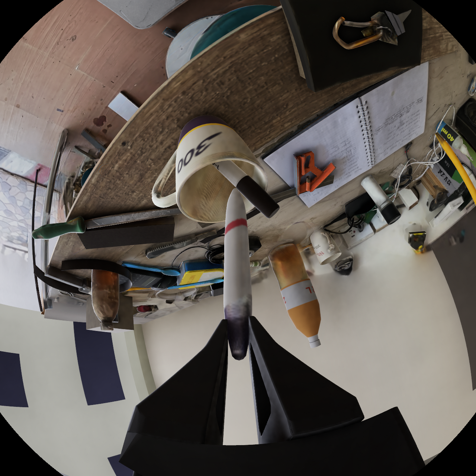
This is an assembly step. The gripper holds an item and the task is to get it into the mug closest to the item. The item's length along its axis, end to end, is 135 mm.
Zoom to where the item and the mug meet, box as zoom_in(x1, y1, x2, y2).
zoom_in(150, 80, 340, 270)
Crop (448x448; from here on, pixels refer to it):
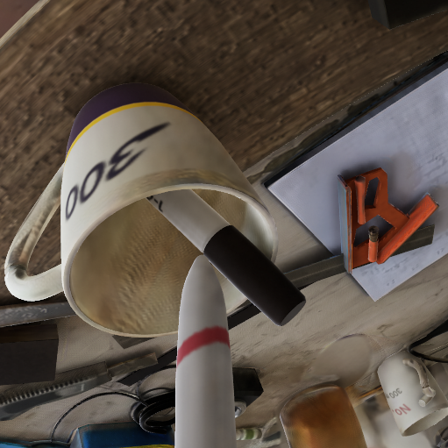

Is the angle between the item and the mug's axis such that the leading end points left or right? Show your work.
Leading end at (201, 255)
50 mm back along its center line: (203, 361)
If it were straight, that would be at (245, 368)
The difference has a component of 37.2 px left
At about 3.21 px/mm, that's 37.2 / 3.21 = 11.6 mm
Its rear end leans asin(11.6 / 50) = 13° that way, so its leading end points right
Answer: right

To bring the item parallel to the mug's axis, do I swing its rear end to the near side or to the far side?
far side

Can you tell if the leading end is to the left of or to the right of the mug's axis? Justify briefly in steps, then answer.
Leading end at (201, 255), mug at (173, 270)
Gap along the axis ≈ 1.4 mm
Pushed straight in, it lands at (200, 253)
Its miss has a component of 31.9 px right
Scale that way ≈ 2.64 px/mm
Offset = 31.9 / 2.64 = 12.1 mm
Answer: right

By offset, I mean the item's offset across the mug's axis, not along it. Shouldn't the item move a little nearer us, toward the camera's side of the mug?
No

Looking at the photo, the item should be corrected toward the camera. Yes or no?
No

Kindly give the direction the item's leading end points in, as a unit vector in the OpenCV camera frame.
[-0.02, -0.80, 0.60]
